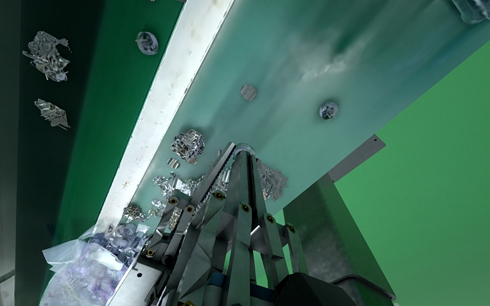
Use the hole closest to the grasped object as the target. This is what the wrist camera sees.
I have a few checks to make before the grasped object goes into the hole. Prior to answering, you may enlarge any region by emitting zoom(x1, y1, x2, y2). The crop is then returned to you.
zoom(200, 110, 300, 210)
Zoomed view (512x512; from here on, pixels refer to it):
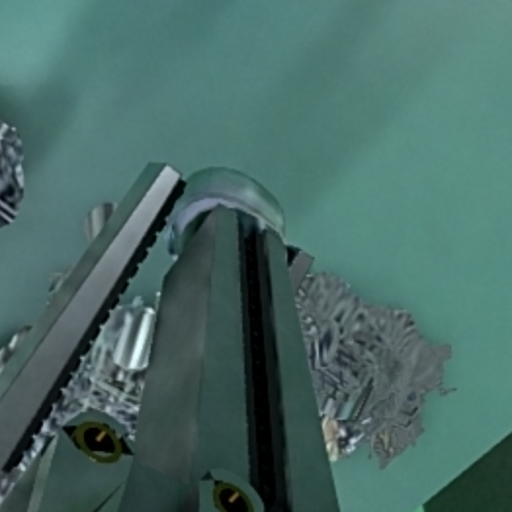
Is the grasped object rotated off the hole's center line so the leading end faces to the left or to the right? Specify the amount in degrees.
left, 4 degrees
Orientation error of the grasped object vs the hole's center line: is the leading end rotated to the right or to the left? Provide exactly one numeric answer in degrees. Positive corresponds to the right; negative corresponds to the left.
-4
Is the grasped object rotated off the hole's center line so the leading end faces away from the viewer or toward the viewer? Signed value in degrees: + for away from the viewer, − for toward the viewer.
2
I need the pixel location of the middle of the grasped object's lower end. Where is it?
[233, 249]
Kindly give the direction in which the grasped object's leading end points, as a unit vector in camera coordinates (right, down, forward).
[-0.02, -0.50, 0.87]
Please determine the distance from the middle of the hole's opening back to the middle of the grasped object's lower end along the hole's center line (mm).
1.7 mm
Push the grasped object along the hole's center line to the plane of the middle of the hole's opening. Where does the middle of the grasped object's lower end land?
[233, 244]
